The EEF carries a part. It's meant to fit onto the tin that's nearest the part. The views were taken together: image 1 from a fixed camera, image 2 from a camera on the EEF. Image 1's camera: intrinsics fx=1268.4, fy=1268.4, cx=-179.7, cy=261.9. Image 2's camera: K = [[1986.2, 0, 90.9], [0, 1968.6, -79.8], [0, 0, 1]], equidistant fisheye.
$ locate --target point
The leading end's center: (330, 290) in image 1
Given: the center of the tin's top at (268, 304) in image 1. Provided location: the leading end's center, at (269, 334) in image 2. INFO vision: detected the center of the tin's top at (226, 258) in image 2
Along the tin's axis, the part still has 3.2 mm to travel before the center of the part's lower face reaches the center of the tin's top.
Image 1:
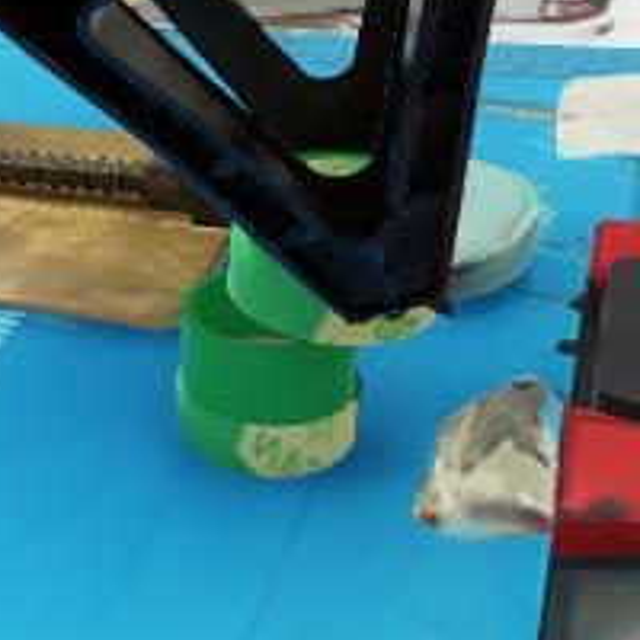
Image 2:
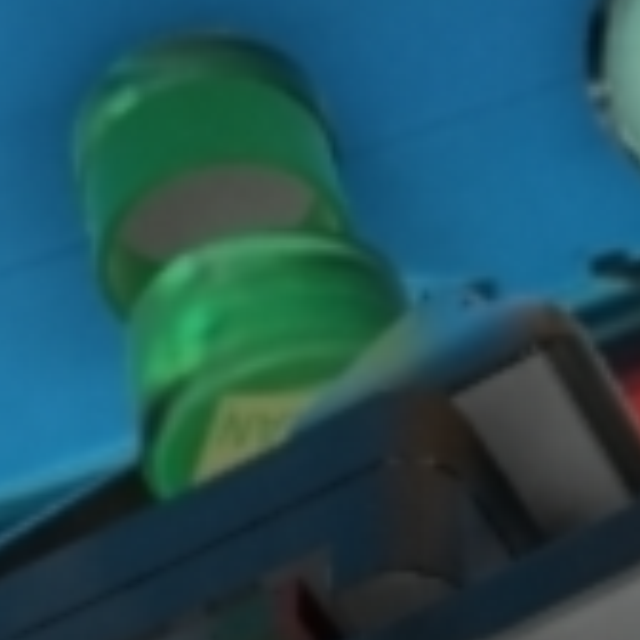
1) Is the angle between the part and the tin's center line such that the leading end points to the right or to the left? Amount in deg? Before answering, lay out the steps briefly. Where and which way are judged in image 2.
Leading end at (269, 334)
10 mm back along its center line: (285, 404)
If it were straight, that would be at (284, 399)
The difference has a component of 0.2 px to the right
At about 10.2 px/mm, that's 0.2 / 10.2 = 0.0 mm
Its tail end leans asin(0.0 / 10) = 0° that way
=> 0°

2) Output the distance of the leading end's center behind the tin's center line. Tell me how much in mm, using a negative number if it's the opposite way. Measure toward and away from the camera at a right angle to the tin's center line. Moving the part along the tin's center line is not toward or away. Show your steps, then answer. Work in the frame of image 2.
Image 2: leading end at (269, 334), tin at (226, 258)
Image 1: leading end at (330, 290), tin at (268, 304)
Let g be the gap along the axis, d the offset away from image 2's camera, and s the offset to the right in image 2
s ≈ 2.6 mm
In image 2 it looks 8.6 mm out along the axis: 0.63 g + 0.78 d - 0.01 s = 8.6
In image 1 it looks 2.4 mm out along the axis: 0.86 g - 0.19 d + 0.46 s = 2.4
Solving: g = 3.3 mm, d = 8.4 mm
=> +8.4

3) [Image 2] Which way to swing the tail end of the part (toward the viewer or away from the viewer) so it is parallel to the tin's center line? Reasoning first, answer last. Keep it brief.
If it were straight, the part would be seen about 41° from end-on
It's seen about 45° from end-on
Its tail end leans 45 - 41 = 4° away from the viewer, so its leading end points toward the viewer
=> Toward

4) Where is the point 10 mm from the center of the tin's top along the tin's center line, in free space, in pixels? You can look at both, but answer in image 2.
(239, 321)

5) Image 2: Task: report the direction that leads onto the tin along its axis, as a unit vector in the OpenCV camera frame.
[-0.07, -0.47, 0.88]

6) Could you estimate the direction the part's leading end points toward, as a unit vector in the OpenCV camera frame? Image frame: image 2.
[-0.09, -0.53, 0.84]

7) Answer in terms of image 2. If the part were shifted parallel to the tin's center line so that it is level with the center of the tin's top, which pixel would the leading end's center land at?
(264, 314)

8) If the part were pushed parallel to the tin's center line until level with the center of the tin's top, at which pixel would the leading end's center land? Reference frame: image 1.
(330, 309)
